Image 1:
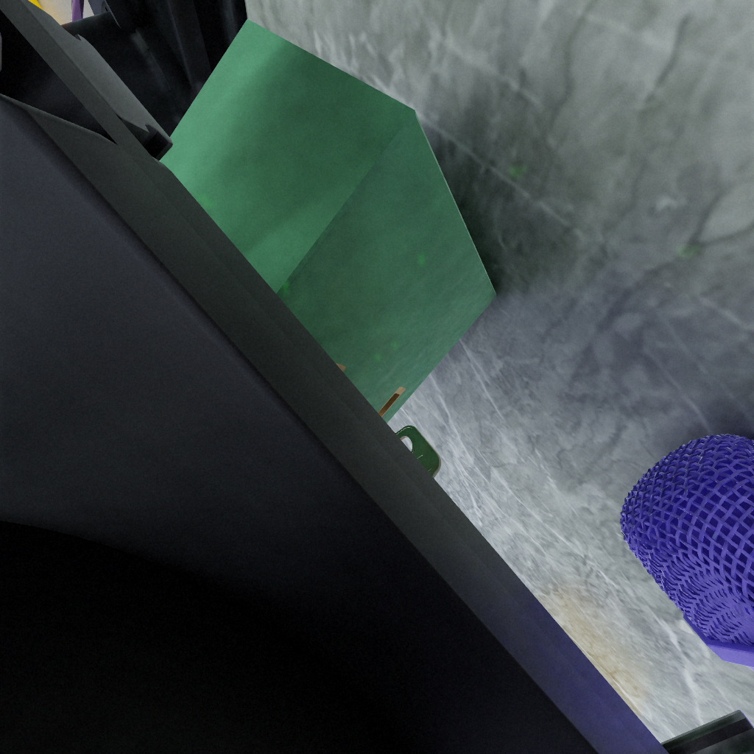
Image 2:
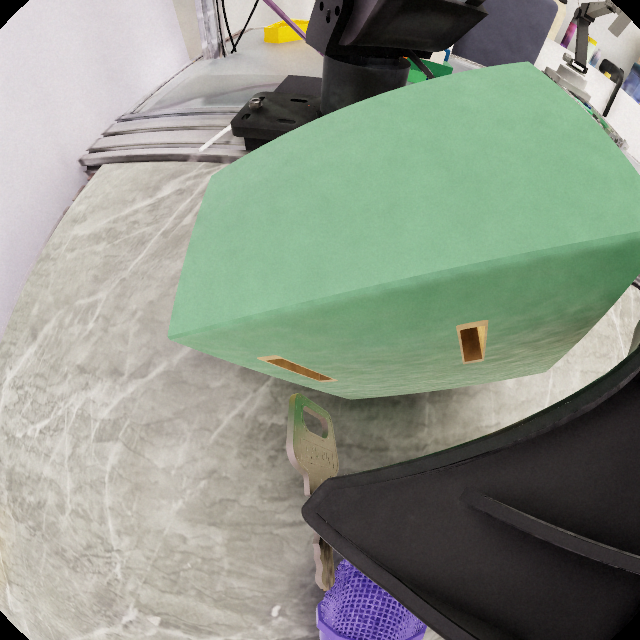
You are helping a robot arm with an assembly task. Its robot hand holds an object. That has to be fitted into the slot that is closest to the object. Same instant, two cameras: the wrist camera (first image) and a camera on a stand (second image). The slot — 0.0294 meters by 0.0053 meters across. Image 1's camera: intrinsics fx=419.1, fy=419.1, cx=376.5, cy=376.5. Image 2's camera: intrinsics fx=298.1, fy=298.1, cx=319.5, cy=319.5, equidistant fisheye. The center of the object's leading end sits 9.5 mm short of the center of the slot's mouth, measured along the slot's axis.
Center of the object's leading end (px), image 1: [388, 439]
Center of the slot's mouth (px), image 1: [372, 423]
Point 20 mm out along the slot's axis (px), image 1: [409, 461]
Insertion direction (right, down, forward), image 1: [-0.66, -0.63, 0.40]
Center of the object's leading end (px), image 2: [312, 403]
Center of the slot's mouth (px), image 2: [303, 371]
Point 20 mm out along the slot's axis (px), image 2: [301, 439]
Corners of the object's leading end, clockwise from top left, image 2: [289, 391], [296, 389], [330, 413], [325, 414]
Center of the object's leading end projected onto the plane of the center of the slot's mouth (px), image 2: [312, 371]
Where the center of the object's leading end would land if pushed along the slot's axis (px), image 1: [370, 421]
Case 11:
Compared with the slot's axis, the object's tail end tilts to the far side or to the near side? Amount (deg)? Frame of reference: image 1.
Near side, 8°
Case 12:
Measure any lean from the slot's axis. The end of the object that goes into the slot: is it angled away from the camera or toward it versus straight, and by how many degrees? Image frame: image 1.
Away from the camera, 8°
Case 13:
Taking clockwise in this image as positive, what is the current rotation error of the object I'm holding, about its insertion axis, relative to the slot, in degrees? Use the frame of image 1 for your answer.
+2°
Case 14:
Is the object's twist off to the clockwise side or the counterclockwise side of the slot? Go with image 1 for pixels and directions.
clockwise
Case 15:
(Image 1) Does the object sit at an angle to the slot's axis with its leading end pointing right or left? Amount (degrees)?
Right, 15°
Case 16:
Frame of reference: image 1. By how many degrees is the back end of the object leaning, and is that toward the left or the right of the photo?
15°, toward the left.
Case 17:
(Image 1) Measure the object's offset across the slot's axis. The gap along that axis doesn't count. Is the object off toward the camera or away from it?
toward
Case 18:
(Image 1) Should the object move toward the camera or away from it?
away
